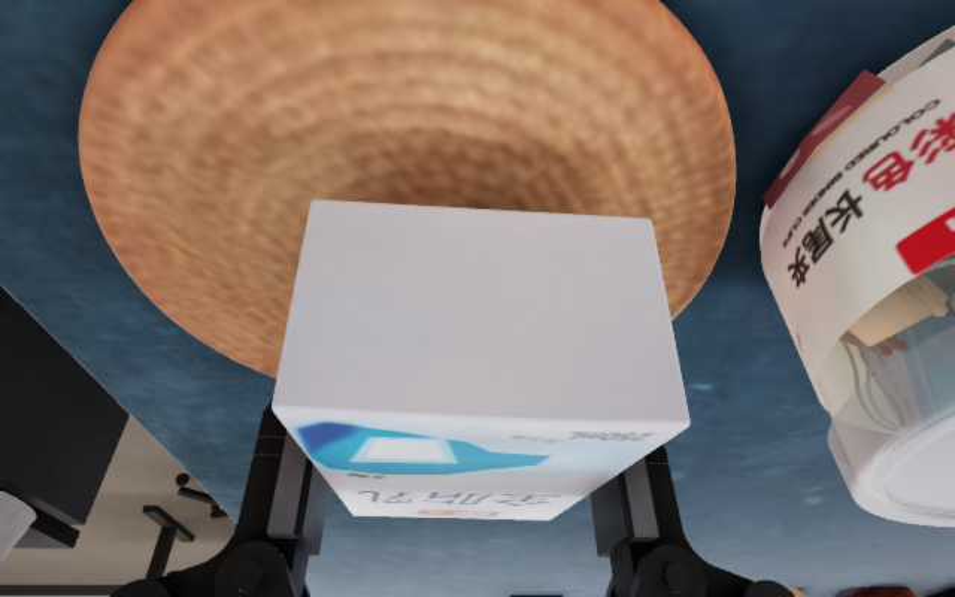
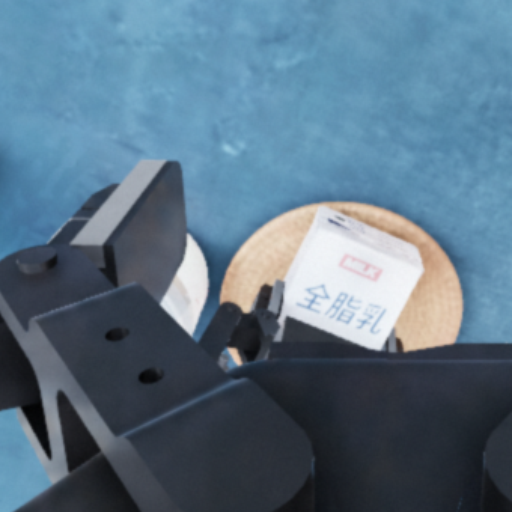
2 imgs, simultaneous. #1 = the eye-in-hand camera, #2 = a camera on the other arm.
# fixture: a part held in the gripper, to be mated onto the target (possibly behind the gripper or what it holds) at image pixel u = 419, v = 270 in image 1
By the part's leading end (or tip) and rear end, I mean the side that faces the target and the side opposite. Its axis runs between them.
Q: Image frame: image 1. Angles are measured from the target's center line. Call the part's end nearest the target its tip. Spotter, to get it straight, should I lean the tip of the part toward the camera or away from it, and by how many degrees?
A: Away from the camera, 8°
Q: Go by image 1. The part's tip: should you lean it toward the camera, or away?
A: away
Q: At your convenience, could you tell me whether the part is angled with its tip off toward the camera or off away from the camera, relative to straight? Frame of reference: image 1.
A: Toward
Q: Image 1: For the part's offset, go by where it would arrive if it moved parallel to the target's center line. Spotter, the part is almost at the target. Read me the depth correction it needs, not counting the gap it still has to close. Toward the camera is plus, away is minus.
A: +15 mm
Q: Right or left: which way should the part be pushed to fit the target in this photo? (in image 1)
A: It should be pushed to the left.
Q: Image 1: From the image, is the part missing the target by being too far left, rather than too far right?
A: No
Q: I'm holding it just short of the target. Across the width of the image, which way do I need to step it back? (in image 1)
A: To the left.
